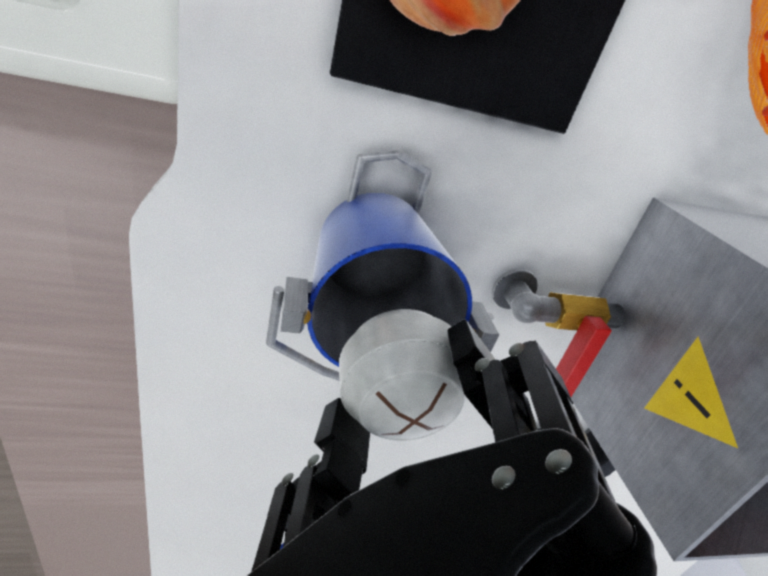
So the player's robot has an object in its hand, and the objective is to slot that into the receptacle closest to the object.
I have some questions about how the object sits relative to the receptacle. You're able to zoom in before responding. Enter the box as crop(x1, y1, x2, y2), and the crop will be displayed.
crop(280, 170, 530, 420)
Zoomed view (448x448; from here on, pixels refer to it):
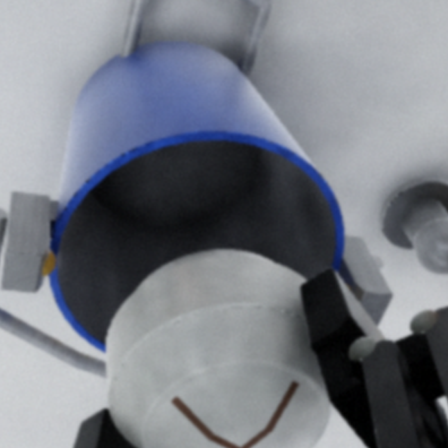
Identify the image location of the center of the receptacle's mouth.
[199, 263]
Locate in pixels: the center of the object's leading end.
[212, 316]
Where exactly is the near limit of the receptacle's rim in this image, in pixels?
[169, 144]
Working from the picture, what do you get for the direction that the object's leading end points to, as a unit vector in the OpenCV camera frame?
[-0.12, -0.59, 0.80]
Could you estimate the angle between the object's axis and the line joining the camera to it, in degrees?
44.5
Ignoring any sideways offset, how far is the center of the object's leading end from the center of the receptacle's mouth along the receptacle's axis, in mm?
14 mm
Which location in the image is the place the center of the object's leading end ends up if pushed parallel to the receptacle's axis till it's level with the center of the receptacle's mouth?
[202, 273]
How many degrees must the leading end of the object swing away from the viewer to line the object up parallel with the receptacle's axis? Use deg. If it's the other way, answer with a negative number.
1.7
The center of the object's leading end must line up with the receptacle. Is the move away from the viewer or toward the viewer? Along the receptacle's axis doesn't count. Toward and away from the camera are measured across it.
Toward
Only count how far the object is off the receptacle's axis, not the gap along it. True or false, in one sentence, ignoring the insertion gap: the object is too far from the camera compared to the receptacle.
True, it is too far from the camera.
